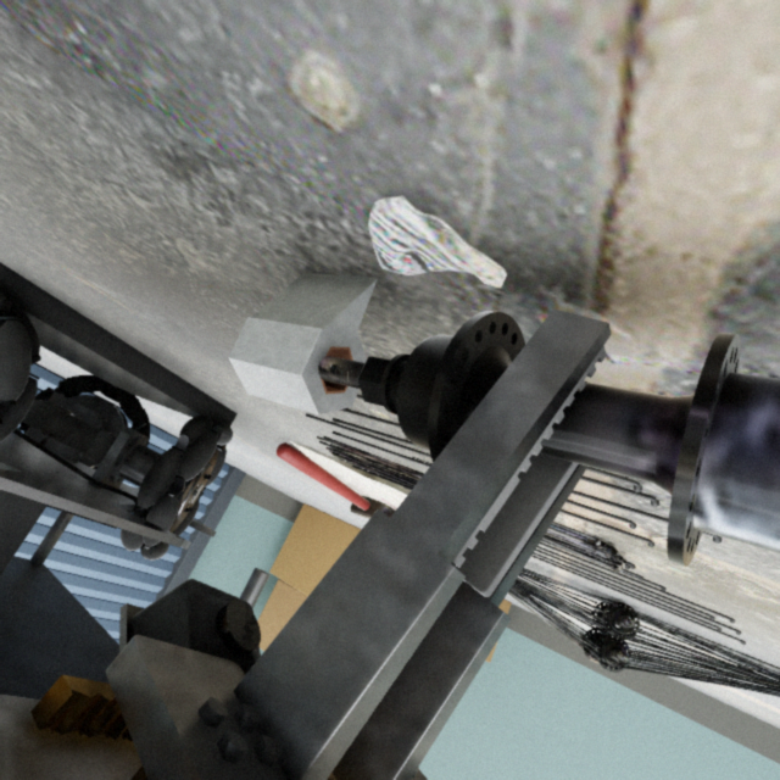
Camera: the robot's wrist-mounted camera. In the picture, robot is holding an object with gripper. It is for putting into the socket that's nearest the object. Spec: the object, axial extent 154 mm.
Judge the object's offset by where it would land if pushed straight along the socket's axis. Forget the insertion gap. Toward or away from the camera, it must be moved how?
Away from the camera
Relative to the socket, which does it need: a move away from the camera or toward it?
away
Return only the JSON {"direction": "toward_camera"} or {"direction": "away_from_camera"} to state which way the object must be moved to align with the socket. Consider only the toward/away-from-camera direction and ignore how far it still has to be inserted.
{"direction": "away_from_camera"}
